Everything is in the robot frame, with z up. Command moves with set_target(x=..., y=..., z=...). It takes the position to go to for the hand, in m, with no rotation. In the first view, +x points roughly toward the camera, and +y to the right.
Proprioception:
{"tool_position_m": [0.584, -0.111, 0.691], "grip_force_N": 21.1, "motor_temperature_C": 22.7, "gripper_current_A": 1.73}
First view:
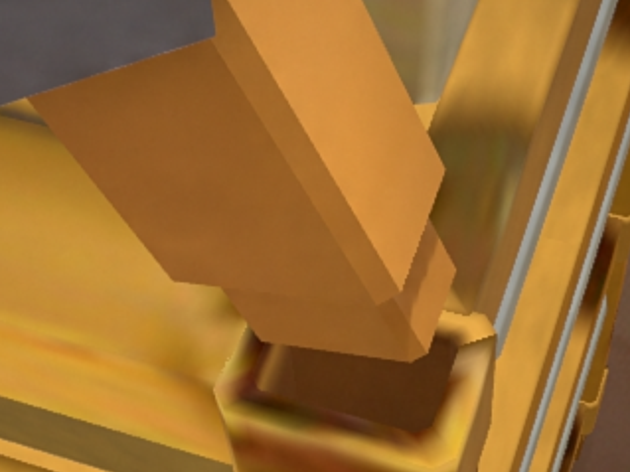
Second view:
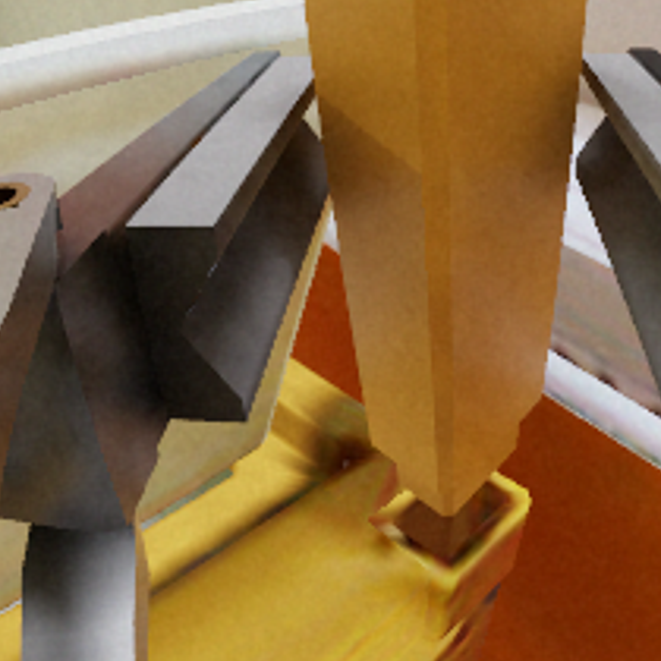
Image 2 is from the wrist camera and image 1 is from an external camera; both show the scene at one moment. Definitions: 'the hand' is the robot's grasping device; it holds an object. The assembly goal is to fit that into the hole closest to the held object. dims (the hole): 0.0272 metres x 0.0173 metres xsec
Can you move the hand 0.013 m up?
set_target(x=0.584, y=-0.111, z=0.704)

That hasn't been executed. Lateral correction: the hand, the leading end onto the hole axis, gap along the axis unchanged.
set_target(x=0.584, y=-0.111, z=0.691)
